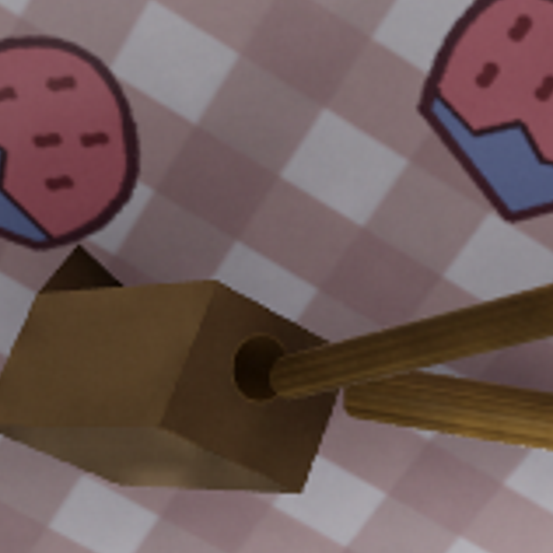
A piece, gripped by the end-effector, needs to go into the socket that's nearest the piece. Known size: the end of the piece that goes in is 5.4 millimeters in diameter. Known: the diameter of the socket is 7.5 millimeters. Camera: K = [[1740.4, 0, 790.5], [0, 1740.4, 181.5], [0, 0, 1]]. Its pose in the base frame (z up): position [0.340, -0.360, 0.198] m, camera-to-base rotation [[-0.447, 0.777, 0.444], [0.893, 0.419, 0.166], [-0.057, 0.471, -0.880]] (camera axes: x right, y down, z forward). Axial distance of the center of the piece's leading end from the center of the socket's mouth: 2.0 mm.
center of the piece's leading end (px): (279, 380)
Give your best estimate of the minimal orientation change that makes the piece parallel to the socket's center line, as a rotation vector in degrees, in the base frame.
[11, 13, 0]
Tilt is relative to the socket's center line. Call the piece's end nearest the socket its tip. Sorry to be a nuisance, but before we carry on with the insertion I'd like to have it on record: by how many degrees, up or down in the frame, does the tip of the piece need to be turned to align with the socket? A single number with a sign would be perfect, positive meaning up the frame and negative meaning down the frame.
+11°
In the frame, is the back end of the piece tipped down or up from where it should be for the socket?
up
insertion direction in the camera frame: [-0.79, 0.08, 0.61]
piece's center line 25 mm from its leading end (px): (455, 334)
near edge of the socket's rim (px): (232, 369)
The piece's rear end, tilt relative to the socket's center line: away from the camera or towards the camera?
away
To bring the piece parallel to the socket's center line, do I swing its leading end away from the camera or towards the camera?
away
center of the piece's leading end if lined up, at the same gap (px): (271, 368)
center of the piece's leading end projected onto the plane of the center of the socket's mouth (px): (269, 380)
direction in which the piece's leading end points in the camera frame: [-0.89, 0.24, 0.38]
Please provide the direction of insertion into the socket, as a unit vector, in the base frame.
[0.69, -0.57, -0.45]
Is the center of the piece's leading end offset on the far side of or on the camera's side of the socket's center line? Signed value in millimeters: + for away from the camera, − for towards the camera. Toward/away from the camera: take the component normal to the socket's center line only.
1.2
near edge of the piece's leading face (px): (264, 379)
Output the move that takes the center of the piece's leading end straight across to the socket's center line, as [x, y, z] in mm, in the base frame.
[-1.1, -1.5, 0.1]
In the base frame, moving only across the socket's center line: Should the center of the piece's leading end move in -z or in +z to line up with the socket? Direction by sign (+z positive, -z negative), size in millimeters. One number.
0.1
